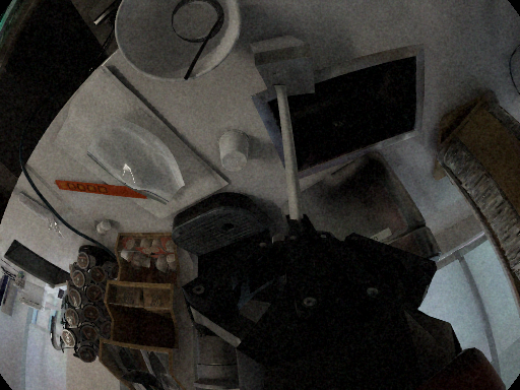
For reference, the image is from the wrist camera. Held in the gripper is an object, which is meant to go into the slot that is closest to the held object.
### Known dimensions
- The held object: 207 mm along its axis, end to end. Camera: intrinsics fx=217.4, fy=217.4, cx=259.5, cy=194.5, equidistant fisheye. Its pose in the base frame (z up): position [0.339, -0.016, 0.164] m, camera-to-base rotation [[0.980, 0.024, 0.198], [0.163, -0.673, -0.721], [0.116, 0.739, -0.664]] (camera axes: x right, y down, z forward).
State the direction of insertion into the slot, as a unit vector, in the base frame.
[-0.09, 0.65, -0.75]
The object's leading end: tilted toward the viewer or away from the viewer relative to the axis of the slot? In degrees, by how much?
away, 20°
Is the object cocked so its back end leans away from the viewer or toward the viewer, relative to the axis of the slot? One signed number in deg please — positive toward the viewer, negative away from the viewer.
20
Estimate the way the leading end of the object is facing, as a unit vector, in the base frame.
[0.01, 0.37, -0.93]
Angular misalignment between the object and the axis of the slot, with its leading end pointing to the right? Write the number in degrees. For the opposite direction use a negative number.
-1
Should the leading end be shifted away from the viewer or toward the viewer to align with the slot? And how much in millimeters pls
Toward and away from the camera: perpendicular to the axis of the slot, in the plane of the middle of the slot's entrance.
Unclear from this view: probably between 4.0 mm toward and 6.0 mm away. A closer look or another angle would help.
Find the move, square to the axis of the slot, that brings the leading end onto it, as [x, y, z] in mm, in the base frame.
[-0.5, -2.6, -2.2]
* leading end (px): [280, 85]
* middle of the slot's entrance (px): [278, 85]
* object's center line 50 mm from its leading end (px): [285, 119]
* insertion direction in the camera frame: [-0.07, -1.00, 0.01]
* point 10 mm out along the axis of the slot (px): [279, 92]
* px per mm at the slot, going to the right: 0.9
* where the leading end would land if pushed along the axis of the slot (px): [280, 83]
